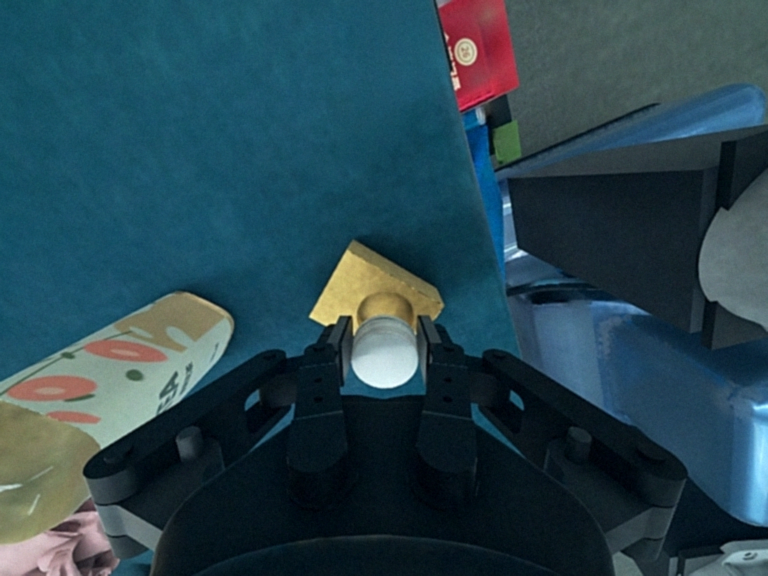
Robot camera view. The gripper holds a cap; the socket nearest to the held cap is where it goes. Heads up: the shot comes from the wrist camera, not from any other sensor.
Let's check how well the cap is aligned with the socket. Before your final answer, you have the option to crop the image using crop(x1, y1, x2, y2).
crop(330, 250, 470, 390)
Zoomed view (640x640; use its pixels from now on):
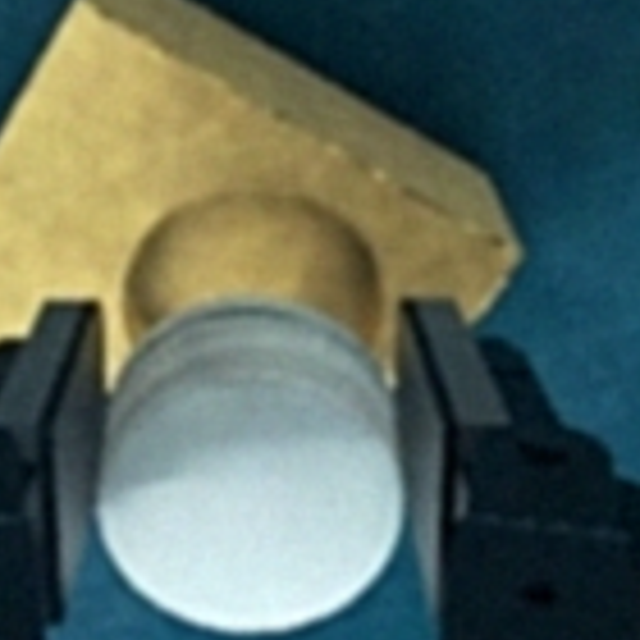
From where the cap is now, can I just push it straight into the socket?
Yes. It's lined up and straight, so slide it straight in.
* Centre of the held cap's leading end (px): x=250, y=425
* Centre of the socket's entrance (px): x=252, y=305
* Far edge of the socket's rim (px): x=250, y=418
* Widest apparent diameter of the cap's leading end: 290 px
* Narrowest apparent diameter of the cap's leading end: 248 px
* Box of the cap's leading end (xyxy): [106, 294, 396, 545]
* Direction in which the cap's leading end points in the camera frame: [0.00, -0.36, 0.93]
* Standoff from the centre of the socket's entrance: 35.3 mm
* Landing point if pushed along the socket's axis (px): x=252, y=302
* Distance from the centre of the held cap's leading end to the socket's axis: 0.5 mm
